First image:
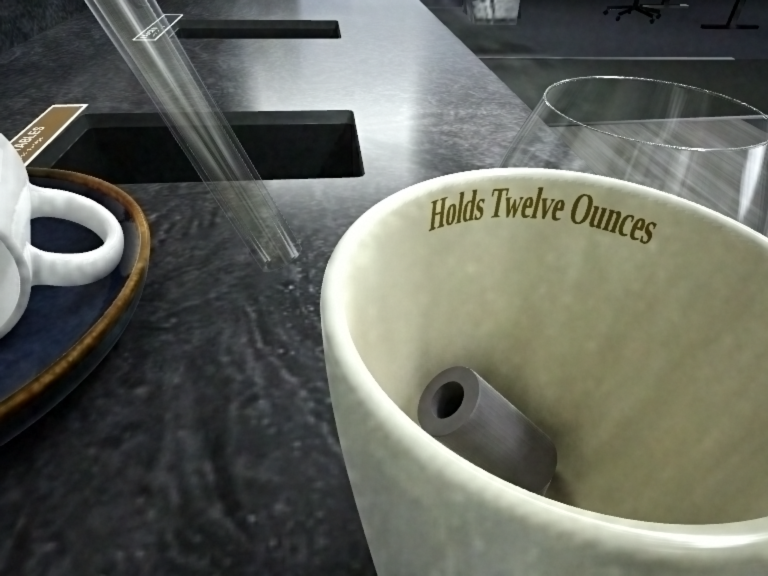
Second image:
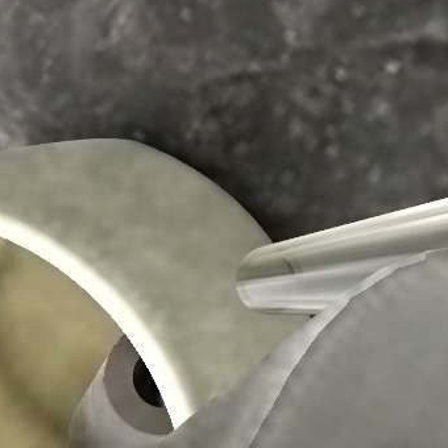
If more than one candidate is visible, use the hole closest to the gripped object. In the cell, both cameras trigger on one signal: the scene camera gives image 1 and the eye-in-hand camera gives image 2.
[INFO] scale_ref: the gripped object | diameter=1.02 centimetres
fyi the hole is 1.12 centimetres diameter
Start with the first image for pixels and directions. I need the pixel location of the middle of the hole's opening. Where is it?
[447, 399]

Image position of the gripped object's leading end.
[282, 259]

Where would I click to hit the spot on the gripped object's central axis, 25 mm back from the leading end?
[218, 157]

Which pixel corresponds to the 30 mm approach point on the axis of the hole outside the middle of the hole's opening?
[373, 341]

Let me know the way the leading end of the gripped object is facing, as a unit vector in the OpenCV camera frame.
[0.41, 0.78, 0.47]

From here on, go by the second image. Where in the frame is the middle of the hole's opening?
[164, 376]

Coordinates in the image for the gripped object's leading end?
[269, 279]

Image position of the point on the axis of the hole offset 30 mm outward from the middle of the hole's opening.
[201, 325]

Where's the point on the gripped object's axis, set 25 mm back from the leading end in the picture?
[298, 276]

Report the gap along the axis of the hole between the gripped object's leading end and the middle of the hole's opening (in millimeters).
59.6

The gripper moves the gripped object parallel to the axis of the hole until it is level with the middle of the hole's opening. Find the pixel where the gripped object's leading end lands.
[184, 388]

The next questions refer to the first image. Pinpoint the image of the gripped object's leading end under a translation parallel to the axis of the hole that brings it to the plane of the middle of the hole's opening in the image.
[443, 388]

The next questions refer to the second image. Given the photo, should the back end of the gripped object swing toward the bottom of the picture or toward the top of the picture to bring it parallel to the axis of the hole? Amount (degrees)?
18 degrees up

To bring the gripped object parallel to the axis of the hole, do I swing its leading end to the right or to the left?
Left

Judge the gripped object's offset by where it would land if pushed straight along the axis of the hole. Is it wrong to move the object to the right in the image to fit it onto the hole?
Yes
